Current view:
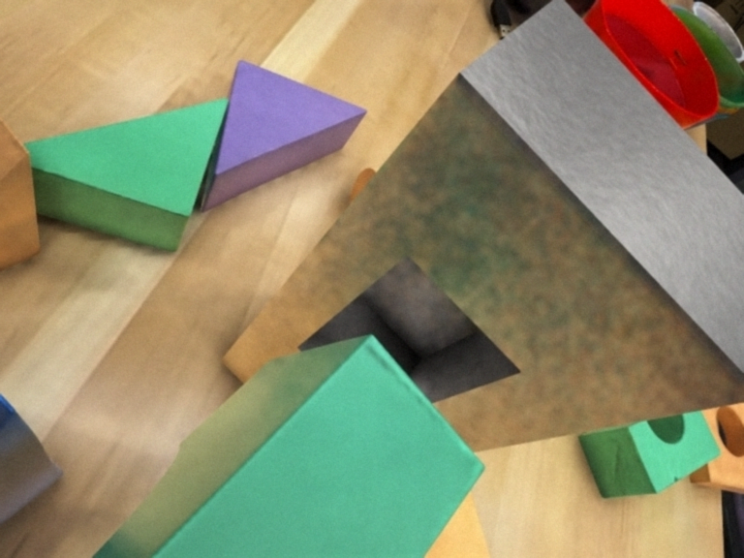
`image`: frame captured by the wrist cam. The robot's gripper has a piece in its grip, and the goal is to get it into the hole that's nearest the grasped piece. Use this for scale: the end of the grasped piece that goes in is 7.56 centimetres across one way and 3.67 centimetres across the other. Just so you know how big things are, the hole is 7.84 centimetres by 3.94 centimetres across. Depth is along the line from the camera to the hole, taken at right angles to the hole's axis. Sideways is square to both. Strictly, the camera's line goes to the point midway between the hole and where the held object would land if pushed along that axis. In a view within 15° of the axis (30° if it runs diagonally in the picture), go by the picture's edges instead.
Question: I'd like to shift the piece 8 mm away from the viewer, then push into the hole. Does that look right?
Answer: No. Tilt the piece's back end 4.1 degrees to the right and 8.3 degrees toward the viewer, pivoting on its leading end. Turn it 6.7 degrees anticlockwise, as seen from its back end. Then make that move, and push it straight in.
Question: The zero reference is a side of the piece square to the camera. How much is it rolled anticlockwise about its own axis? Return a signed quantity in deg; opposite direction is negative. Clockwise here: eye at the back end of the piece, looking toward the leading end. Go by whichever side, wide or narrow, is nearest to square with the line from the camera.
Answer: -17.3
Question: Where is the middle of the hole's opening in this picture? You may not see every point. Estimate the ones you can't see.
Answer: (387, 357)
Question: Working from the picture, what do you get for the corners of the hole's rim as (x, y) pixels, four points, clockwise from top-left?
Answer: (296, 347), (407, 254), (522, 372), (373, 423)
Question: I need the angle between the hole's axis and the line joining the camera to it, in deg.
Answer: 59.2 degrees
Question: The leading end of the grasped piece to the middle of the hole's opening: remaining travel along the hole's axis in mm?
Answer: 21 mm
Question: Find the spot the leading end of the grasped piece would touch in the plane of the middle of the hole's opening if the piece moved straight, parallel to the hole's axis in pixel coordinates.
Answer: (397, 346)
